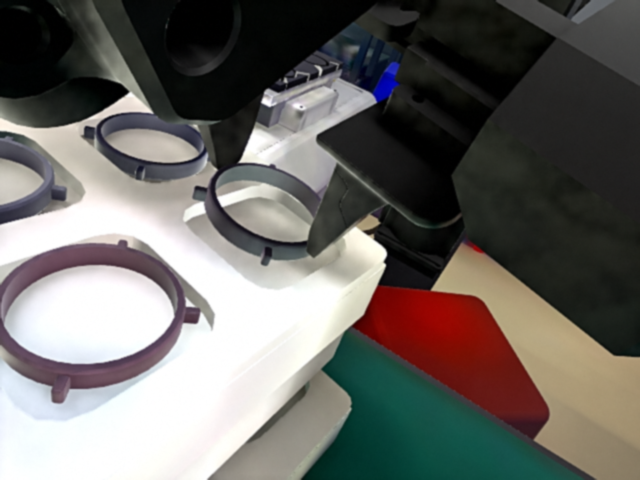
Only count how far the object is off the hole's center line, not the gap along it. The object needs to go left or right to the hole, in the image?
Right
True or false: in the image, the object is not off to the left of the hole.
False
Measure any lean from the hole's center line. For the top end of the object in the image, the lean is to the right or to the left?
right
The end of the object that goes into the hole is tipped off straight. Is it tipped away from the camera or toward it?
away
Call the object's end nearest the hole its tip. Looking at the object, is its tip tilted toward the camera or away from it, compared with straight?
away
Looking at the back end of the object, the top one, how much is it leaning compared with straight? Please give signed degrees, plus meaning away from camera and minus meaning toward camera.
-3°
